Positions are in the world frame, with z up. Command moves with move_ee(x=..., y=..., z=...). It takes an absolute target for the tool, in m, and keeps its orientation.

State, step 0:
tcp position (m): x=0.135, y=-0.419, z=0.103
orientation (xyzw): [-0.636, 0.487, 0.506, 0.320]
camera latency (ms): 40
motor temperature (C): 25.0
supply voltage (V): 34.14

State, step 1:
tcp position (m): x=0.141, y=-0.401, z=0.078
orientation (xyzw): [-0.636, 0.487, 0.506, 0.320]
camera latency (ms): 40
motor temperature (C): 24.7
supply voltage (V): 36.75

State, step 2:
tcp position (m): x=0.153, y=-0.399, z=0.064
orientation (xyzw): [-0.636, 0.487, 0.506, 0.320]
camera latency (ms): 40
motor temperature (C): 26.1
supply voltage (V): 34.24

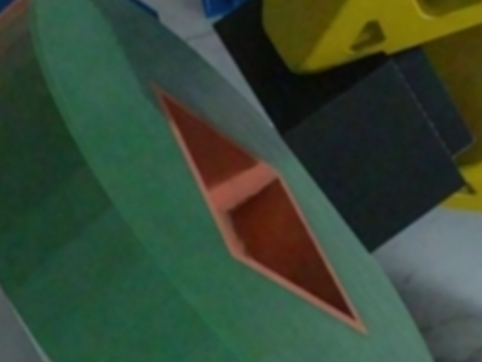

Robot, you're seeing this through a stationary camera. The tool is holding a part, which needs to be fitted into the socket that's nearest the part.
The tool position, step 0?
x=0.135, y=-0.419, z=0.103

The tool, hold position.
move_ee(x=0.153, y=-0.399, z=0.064)
